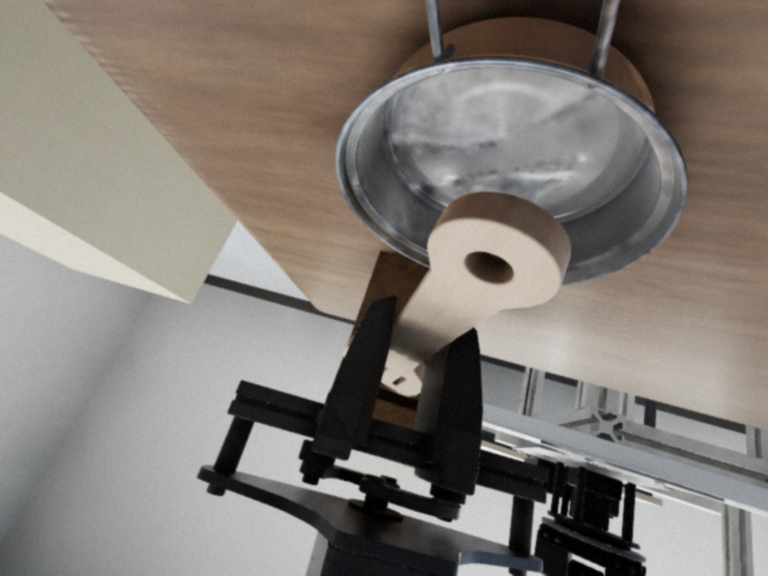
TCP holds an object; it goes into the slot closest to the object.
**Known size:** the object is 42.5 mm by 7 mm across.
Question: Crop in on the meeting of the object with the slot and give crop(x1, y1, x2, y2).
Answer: crop(270, 260, 510, 500)
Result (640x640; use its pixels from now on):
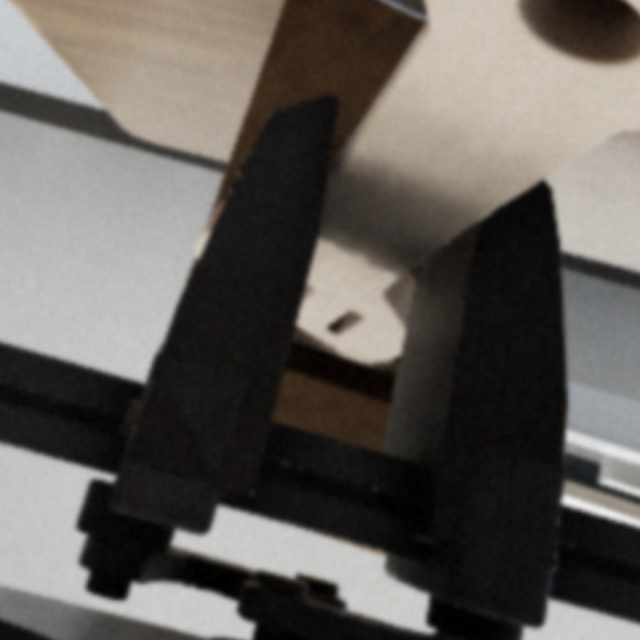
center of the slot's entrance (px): (317,358)
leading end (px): (286,300)
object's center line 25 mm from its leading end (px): (307,279)
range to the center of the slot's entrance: 20.7 cm
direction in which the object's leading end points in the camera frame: [-0.17, 0.37, 0.91]
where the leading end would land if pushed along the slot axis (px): (284,303)

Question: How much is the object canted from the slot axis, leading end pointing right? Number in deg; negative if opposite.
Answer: -4

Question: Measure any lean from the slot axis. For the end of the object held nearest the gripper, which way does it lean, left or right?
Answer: right

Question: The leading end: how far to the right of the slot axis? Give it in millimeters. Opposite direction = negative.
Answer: -7

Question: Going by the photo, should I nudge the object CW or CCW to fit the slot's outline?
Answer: Nudge it 11° CCW.

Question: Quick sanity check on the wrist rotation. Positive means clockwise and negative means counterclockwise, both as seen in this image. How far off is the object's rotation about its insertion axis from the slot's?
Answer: 11°

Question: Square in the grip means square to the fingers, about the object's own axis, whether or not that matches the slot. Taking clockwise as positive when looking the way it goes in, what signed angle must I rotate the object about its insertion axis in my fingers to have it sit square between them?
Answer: -13°

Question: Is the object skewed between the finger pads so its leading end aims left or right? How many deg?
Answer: 0 deg

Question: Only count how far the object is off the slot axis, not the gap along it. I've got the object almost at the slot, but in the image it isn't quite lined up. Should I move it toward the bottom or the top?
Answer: bottom

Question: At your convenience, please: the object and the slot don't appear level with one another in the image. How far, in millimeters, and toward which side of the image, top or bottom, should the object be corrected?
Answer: Toward the bottom, 11 mm

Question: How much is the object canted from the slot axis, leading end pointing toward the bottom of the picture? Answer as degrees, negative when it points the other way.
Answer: 2

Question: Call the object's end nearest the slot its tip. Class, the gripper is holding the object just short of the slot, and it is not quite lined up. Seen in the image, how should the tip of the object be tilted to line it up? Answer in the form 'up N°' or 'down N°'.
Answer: up 2°
